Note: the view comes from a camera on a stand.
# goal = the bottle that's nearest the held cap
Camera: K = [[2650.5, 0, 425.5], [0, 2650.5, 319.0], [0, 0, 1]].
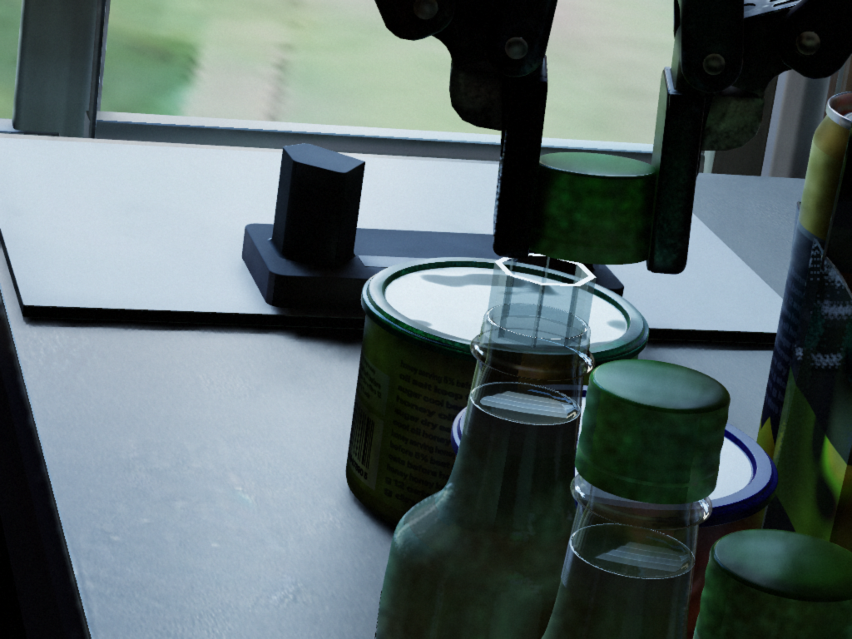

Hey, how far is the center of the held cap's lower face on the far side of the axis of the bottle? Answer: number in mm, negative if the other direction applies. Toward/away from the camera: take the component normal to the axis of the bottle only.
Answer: 3.2
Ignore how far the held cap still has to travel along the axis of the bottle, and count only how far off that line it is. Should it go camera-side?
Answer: Yes.
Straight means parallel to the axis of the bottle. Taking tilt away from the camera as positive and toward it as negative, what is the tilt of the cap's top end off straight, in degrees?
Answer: +5°
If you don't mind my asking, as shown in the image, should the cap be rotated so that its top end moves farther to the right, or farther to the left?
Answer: Its top end should move 3° farther to the right.
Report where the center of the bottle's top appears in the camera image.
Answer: (545, 269)
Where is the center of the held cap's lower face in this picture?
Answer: (588, 249)
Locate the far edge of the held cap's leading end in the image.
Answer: (590, 236)
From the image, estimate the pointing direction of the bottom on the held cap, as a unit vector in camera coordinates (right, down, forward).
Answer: [-0.08, 0.97, 0.24]
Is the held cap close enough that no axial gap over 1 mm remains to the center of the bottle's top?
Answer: no
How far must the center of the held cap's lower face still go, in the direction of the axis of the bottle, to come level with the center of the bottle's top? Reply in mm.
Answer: 4.5 mm
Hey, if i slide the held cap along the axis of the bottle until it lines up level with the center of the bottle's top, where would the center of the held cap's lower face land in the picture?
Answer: (585, 270)
